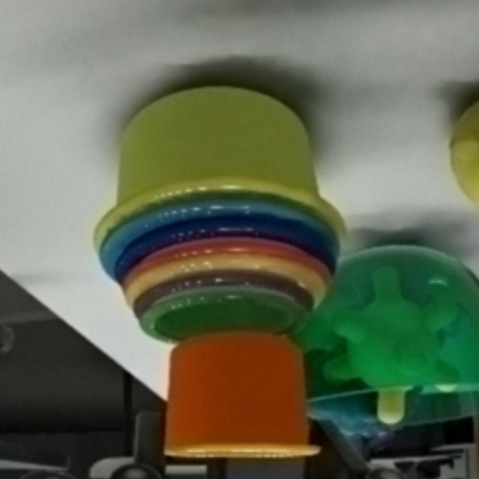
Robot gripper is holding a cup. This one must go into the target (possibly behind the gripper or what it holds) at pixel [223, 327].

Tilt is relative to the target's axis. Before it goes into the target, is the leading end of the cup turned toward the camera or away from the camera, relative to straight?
toward
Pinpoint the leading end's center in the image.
(236, 346)
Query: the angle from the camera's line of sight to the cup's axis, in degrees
77 degrees
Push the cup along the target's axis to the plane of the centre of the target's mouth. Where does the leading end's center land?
(235, 325)
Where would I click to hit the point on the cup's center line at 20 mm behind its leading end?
(236, 409)
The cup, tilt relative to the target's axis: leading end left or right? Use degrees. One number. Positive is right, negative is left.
+1
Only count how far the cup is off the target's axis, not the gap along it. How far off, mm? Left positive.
-4 mm
